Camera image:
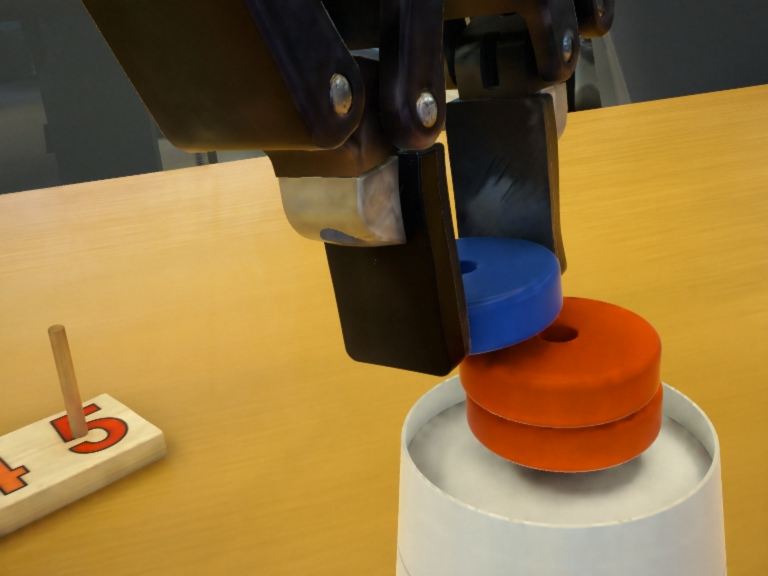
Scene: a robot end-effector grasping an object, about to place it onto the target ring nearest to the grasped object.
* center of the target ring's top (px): (557, 332)
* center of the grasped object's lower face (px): (463, 315)
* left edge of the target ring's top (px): (458, 333)
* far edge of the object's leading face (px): (467, 279)
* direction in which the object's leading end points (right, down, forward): [0.16, 0.92, 0.35]
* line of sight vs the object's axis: 66.6 deg
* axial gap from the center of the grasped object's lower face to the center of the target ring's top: 3 mm
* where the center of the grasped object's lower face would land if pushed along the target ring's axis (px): (464, 330)

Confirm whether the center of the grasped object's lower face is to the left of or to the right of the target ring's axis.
left

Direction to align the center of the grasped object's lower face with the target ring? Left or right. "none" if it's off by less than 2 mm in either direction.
right

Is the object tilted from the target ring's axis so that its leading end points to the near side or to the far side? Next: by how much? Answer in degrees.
near side, 1.1 deg

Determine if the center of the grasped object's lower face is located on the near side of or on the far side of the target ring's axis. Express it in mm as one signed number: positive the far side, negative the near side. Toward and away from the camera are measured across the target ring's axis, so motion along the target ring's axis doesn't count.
2

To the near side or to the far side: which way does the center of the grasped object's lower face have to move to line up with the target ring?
near side

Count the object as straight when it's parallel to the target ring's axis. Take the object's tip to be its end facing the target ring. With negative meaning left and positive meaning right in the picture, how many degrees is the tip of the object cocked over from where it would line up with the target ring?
4.8°

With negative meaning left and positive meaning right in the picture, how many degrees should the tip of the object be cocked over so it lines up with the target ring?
-4.8°
